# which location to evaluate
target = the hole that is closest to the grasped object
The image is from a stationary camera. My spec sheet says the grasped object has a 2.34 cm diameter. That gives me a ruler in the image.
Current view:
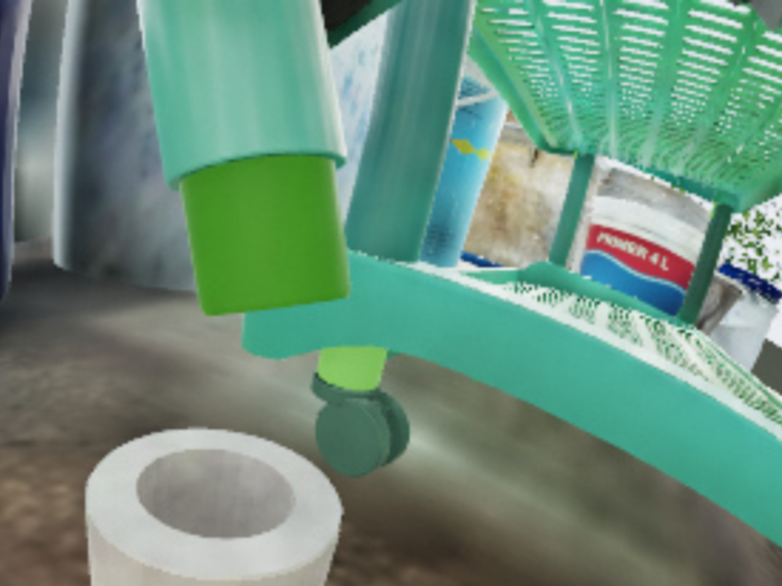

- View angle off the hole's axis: 57 deg
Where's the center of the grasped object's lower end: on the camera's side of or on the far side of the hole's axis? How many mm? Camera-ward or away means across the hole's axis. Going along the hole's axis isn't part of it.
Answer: 3 mm to the far side
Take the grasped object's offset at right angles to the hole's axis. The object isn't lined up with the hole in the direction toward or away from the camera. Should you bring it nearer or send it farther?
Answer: Nearer
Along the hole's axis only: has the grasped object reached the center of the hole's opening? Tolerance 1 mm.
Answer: No
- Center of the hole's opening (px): (216, 488)
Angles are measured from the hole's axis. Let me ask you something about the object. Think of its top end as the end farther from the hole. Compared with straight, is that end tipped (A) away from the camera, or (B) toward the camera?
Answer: A
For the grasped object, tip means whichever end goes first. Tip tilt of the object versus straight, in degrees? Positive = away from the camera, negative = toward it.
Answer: -11°
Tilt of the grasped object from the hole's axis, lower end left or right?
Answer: Right
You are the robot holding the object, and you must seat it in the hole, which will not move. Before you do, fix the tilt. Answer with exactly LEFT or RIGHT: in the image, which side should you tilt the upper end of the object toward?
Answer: RIGHT
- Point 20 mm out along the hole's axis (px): (232, 363)
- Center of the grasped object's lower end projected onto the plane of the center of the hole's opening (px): (247, 481)
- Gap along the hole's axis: 28 mm
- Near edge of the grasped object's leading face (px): (273, 309)
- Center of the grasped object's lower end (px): (276, 304)
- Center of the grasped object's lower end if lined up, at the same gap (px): (240, 304)
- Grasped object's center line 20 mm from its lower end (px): (254, 159)
